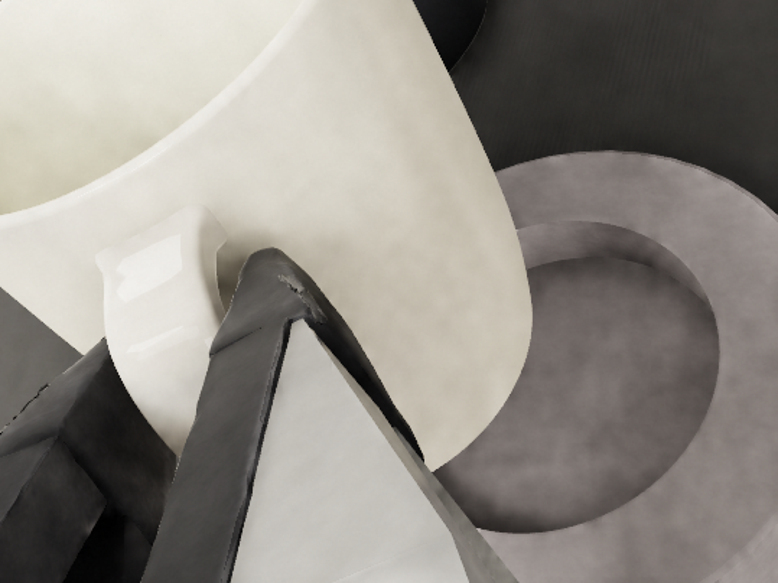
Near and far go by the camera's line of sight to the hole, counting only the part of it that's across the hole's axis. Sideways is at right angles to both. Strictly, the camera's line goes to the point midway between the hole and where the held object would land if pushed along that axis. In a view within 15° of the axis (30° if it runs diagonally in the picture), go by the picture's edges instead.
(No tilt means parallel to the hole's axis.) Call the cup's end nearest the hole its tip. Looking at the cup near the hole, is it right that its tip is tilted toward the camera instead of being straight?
Yes
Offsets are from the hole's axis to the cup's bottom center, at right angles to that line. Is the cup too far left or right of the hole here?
left
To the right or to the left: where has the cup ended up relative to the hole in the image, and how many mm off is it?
To the left, 22 mm
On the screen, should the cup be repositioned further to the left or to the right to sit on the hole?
It should be repositioned further to the right.
